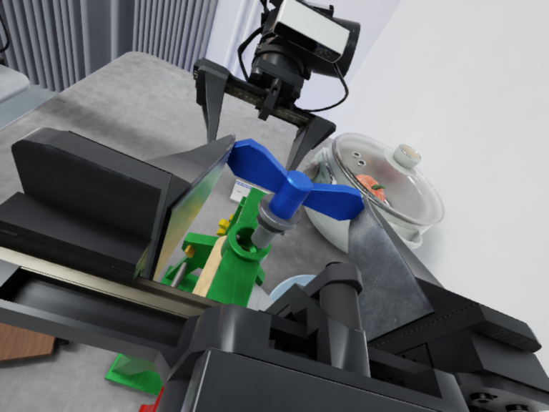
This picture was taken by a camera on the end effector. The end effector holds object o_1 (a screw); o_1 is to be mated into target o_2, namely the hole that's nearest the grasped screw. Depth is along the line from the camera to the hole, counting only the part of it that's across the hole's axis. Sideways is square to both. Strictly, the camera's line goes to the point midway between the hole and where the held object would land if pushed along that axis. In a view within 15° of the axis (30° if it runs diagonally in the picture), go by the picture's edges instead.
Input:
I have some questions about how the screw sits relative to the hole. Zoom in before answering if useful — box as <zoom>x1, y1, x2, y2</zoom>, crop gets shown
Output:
<zoom>170, 170, 300, 300</zoom>
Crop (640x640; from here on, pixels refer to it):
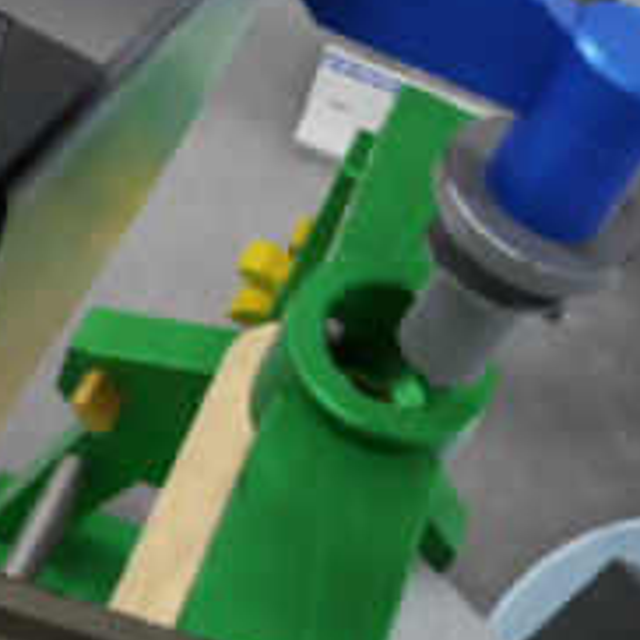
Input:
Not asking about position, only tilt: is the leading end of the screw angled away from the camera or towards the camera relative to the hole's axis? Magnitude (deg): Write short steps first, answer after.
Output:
If it were straight, the screw would be seen about 41° from end-on
It's seen about 44° from end-on
Its top leans 44 - 41 = 3° away from the camera, so its leading end points towards the camera
So: Towards, 3°
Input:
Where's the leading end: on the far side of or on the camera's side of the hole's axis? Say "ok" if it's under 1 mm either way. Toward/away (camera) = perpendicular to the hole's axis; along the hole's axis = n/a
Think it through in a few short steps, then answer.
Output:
Leading end at [438, 354], hole at [396, 339]
Gap along the axis ≈ 10.8 mm
Pushed straight in, it lands at [408, 399]
Its miss has a component of 43.6 px towards the camera
Scale that way ≈ 5.96 px/mm
Offset = 43.6 / 5.96 = 7.3 mm
So: Camera's side
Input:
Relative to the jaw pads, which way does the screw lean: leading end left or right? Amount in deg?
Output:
Right, 1°
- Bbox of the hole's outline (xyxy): [324, 279, 465, 405]
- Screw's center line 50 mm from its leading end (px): [630, 61]
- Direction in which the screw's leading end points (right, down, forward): [-0.42, 0.67, 0.61]
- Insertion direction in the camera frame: [-0.41, 0.64, 0.66]
